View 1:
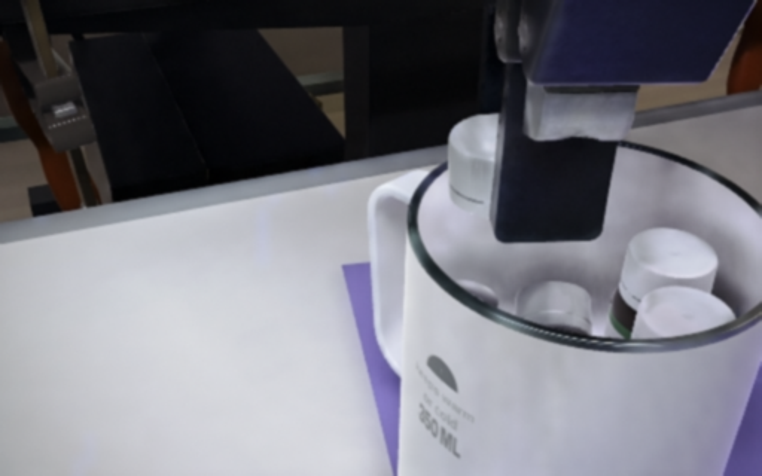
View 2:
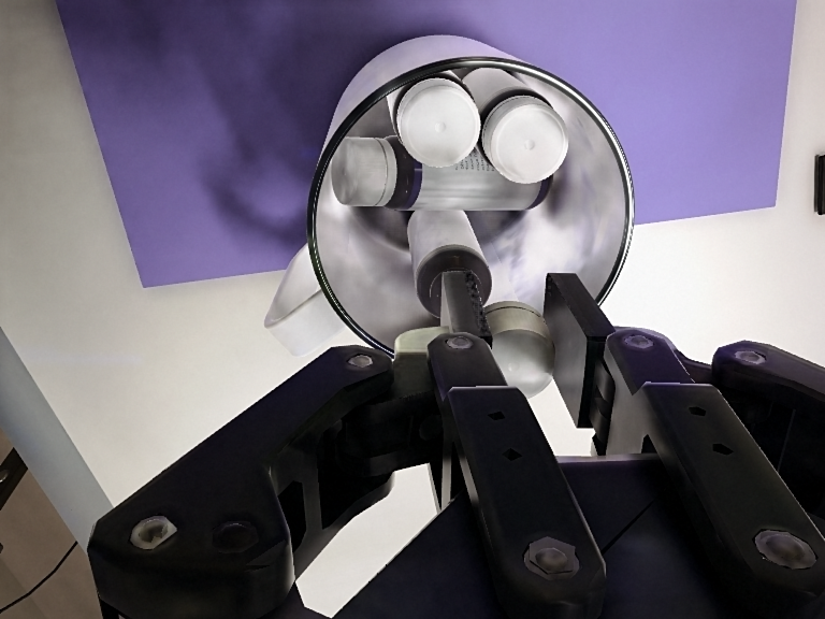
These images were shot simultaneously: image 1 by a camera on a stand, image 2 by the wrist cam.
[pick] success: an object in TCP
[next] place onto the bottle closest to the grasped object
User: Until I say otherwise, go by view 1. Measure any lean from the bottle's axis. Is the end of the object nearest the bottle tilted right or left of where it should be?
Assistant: right
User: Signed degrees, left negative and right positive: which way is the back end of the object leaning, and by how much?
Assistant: -5°
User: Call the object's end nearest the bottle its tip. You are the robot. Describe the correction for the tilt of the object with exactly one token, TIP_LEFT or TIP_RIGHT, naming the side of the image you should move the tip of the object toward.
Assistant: TIP_LEFT
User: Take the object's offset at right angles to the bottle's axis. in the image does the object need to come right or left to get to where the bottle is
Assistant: left
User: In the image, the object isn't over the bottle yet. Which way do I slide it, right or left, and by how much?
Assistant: Left, 5.6 mm
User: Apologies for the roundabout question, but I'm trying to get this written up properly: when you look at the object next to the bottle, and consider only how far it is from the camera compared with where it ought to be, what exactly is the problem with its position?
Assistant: It's too close to the camera
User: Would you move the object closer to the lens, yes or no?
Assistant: No
